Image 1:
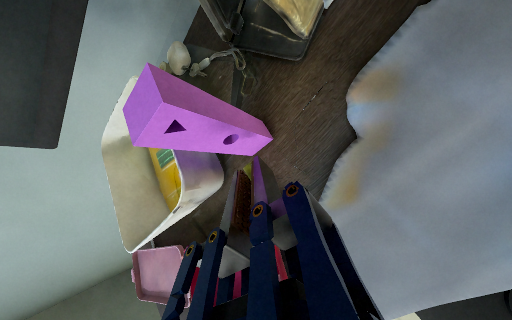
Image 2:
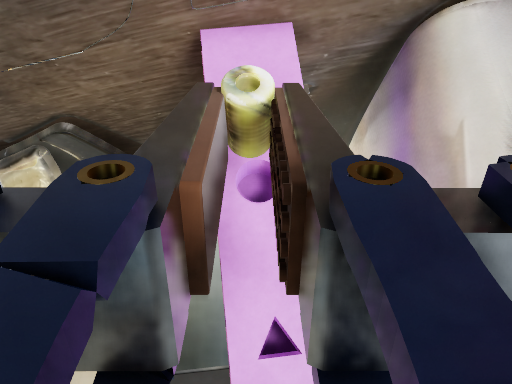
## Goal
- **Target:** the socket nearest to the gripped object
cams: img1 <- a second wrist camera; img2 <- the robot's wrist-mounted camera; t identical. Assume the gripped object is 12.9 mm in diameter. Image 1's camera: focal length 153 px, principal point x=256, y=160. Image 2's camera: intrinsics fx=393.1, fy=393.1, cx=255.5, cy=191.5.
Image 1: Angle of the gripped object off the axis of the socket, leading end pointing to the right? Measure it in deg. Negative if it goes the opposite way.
-5
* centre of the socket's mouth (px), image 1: x=231, y=139
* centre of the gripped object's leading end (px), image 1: x=248, y=164
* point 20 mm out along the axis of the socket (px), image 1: x=240, y=157
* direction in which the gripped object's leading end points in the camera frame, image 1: [-0.55, -0.82, 0.12]
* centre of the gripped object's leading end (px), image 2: x=249, y=140
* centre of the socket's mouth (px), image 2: x=258, y=180
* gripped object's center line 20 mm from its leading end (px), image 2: x=248, y=91
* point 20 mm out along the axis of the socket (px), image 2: x=259, y=158
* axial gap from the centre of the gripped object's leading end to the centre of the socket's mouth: 28.9 mm
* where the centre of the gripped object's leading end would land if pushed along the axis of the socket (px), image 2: x=249, y=176
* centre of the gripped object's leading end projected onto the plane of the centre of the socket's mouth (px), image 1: x=234, y=138

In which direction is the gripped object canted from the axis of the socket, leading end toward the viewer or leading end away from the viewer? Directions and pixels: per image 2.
toward

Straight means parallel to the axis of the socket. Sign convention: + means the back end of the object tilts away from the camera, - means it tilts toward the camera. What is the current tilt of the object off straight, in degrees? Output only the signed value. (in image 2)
+11
